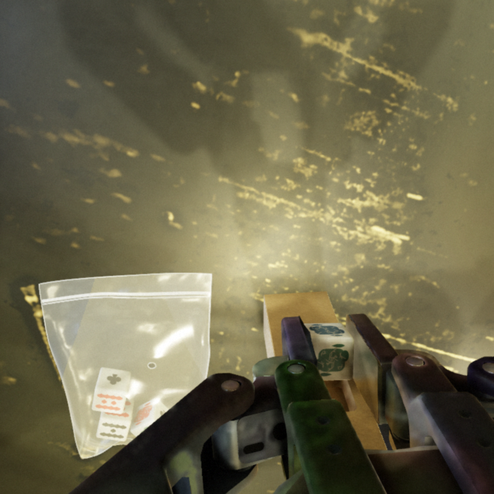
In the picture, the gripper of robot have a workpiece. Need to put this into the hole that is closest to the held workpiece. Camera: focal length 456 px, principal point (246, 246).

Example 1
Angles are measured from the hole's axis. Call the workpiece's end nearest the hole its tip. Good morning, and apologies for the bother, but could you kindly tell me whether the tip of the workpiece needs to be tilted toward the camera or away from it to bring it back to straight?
Away
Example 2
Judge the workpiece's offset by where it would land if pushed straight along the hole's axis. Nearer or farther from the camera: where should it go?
nearer
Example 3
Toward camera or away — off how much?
2 mm away from the camera.
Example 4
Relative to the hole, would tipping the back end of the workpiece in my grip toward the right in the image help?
Yes
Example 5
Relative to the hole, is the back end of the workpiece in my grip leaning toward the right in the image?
No
